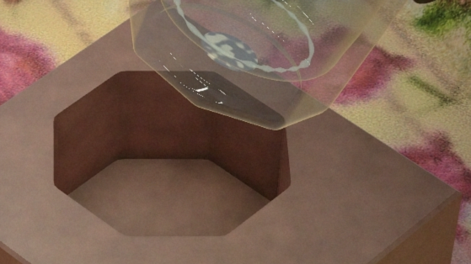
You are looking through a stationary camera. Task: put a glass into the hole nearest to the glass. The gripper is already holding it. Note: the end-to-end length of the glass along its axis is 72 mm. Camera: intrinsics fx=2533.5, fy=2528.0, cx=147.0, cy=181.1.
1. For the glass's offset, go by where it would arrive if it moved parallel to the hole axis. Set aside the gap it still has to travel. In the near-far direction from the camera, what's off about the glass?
It's too far from the camera.

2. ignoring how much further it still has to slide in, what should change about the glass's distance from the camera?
make it closer

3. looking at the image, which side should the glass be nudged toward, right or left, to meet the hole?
left

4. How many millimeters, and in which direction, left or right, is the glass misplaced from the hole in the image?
10.7 mm, right

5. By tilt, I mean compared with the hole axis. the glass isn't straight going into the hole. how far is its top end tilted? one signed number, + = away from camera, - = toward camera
+11°

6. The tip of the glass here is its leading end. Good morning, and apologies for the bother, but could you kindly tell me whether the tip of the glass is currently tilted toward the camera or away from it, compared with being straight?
Toward

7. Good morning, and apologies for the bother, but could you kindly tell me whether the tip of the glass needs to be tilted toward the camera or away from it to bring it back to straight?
Away

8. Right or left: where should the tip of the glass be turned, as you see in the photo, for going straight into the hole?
right

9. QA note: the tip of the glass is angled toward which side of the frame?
Left

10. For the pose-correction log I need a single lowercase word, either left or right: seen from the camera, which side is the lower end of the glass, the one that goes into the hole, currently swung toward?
left
